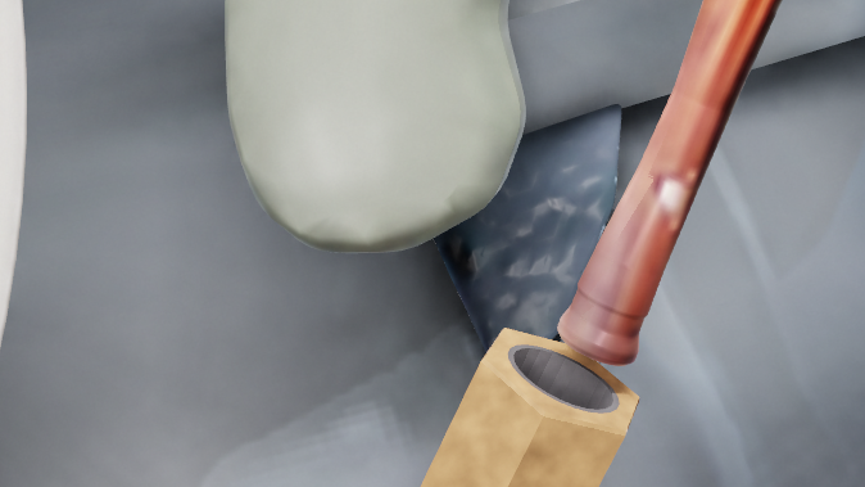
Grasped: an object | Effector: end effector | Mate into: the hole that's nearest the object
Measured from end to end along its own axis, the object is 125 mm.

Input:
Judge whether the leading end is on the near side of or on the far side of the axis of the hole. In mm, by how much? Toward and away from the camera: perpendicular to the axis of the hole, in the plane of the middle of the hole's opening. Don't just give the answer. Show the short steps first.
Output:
Leading end at (592, 351), hole at (563, 378)
Gap along the axis ≈ 3.6 mm
Pushed straight in, it lands at (582, 372)
Its miss has a component of 13.0 px to the far side
Scale that way ≈ 2.96 px/mm
Offset = 13.0 / 2.96 = 4.4 mm
Final answer: 4.4 mm to the far side

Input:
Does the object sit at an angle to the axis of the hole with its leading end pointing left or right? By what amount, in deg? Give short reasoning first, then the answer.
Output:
Leading end at (592, 351)
30 mm back along its center line: (674, 155)
If it were straight, that would be at (688, 162)
The difference has a component of 16.3 px left
At about 7.62 px/mm, that's 16.3 / 7.62 = 2.1 mm
Its tail end leans asin(2.1 / 30) = 4° that way, so its leading end points right
Final answer: 4° right

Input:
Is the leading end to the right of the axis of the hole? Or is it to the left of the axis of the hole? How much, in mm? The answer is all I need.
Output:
1.9 mm right

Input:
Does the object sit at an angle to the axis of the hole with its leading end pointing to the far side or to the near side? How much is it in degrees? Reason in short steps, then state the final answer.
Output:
Leading end at (592, 351)
30 mm back along its center line: (674, 155)
If it were straight, that would be at (688, 162)
The difference has a component of 0.1 px to the far side
At about 2.03 px/mm, that's 0.1 / 2.03 = 0.0 mm
Its tail end leans asin(0.0 / 30) = 0° that way
Final answer: 0°

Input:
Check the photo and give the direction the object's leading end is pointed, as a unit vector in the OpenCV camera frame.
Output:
[-0.35, 0.88, 0.32]

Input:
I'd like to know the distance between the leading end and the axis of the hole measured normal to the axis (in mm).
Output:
4.8
